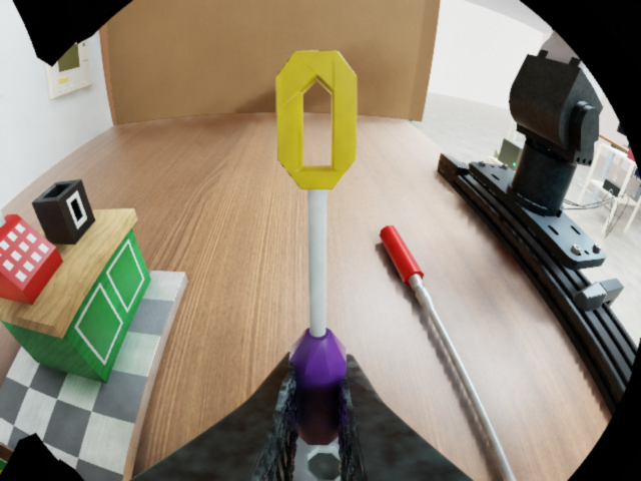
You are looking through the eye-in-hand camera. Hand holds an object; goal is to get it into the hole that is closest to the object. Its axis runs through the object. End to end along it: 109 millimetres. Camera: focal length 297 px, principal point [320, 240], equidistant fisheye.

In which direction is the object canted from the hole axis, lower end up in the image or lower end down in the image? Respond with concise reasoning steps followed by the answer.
Lower end at [318, 430]
50 mm back along its center line: [317, 319]
If it were straight, that would be at [329, 362]
The difference has a component of 47.5 px up in the image
At about 3.58 px/mm, that's 47.5 / 3.58 = 13.3 mm
Its back end leans asin(13.3 / 50) = 15° that way, so its lower end points down in the image
Final answer: down
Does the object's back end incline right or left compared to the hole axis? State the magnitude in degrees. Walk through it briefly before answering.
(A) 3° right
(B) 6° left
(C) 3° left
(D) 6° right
Lower end at [318, 430]
50 mm back along its center line: [317, 319]
If it were straight, that would be at [329, 362]
The difference has a component of 11.0 px left
At about 4.41 px/mm, that's 11.0 / 4.41 = 2.5 mm
Its back end leans asin(2.5 / 50) = 3° that way, so its lower end points right
Final answer: C
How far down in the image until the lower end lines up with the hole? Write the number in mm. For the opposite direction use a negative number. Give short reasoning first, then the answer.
Lower end at [318, 430], hole at [326, 462]
Gap along the axis ≈ 31.5 mm
Pushed straight in, it lands at [315, 449]
Its miss has a component of 13.1 px up in the image
Scale that way ≈ 2.07 px/mm
Offset = 13.1 / 2.07 = 6.3 mm
Final answer: 6.3
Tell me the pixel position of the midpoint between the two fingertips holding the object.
[320, 367]
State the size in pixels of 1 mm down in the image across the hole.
2.1
